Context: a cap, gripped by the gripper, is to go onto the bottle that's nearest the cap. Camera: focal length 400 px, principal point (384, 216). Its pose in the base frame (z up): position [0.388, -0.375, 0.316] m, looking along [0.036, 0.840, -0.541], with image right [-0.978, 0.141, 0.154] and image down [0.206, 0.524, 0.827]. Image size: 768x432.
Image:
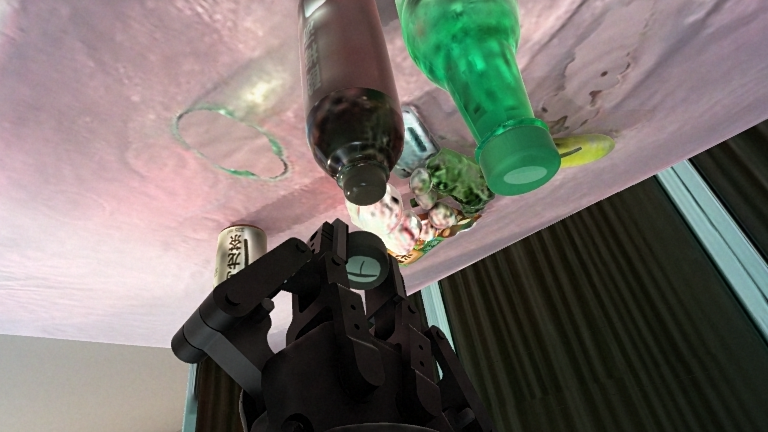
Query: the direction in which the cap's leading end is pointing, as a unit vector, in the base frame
[0.00, 0.45, -0.89]
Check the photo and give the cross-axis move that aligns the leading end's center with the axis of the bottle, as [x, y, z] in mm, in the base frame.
[-7.9, -0.1, 0.0]
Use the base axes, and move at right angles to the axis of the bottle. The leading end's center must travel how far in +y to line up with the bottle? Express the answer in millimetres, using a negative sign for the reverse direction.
-0.1
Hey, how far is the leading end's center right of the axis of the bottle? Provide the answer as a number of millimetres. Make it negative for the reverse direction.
-7.8
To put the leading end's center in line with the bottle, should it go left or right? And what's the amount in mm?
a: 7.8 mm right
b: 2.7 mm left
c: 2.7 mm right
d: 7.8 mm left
a
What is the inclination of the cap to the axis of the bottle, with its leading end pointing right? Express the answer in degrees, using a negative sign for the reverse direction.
+2.5
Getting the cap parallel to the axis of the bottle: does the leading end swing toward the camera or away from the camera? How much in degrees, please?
26.9 degrees toward
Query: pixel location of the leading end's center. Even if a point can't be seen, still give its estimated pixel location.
(360, 252)
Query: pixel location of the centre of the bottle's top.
(366, 197)
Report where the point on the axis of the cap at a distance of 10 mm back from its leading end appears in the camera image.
(361, 263)
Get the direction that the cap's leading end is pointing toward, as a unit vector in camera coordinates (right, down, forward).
[-0.08, -0.50, 0.86]
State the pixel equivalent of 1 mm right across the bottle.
1.7
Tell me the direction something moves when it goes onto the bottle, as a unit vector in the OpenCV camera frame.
[-0.15, -0.83, 0.54]
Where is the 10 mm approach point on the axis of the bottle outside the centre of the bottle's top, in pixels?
(368, 211)
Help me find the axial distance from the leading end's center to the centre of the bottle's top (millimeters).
35.2
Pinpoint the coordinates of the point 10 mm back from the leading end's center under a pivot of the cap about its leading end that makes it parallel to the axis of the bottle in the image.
(363, 268)
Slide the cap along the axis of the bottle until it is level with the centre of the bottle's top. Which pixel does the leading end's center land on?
(353, 200)
